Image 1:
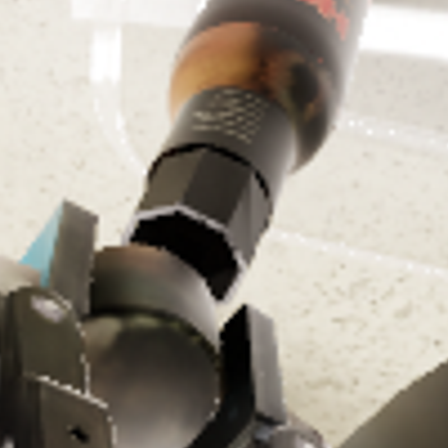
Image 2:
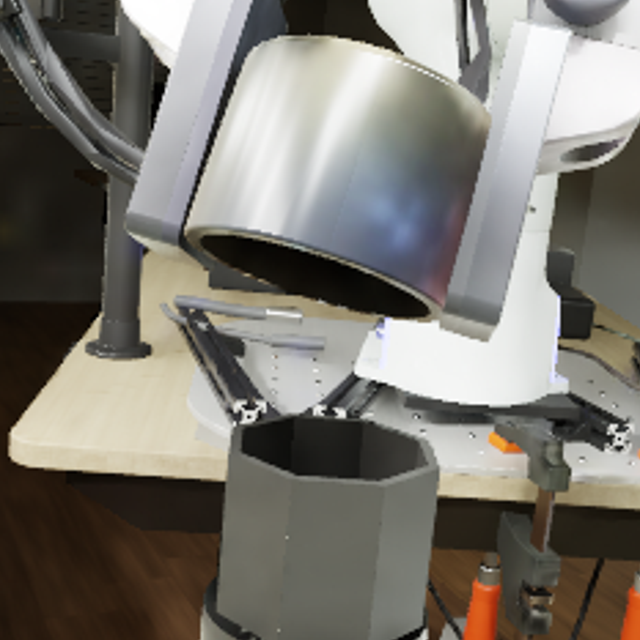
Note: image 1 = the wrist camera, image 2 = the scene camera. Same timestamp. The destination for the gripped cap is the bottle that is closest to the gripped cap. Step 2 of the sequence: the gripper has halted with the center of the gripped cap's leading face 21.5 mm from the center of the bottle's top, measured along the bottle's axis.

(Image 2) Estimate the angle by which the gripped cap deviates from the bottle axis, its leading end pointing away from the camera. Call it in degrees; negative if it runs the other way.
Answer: -19

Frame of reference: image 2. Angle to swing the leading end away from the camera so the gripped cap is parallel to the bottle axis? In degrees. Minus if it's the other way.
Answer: 19

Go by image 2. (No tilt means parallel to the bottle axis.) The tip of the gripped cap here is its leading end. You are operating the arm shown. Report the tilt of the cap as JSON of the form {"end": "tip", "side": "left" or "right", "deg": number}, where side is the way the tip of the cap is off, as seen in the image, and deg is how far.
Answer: {"end": "tip", "side": "left", "deg": 11}

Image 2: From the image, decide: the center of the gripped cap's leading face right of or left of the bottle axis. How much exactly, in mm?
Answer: 4.3 mm left

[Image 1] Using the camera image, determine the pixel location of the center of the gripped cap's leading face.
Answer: (127, 321)

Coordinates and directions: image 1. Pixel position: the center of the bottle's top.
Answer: (181, 260)

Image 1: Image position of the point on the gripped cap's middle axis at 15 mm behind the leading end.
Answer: (127, 363)

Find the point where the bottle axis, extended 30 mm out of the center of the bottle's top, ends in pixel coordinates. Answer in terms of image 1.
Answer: (136, 358)

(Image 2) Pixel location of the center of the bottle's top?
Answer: (332, 446)

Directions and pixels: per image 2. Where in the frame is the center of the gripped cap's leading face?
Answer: (313, 280)

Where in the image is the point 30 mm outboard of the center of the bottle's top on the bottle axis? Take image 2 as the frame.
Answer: (355, 214)

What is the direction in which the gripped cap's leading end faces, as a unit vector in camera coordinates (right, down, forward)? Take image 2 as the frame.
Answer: [-0.29, 0.95, -0.13]

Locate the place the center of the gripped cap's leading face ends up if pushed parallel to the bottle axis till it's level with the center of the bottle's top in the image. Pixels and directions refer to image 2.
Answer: (298, 446)

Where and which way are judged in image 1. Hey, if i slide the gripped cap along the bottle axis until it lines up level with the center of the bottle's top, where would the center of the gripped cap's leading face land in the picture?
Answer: (160, 254)

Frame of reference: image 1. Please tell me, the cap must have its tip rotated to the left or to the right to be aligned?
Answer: To the right.

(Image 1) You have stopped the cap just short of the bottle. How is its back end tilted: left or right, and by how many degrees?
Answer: Right, 13°
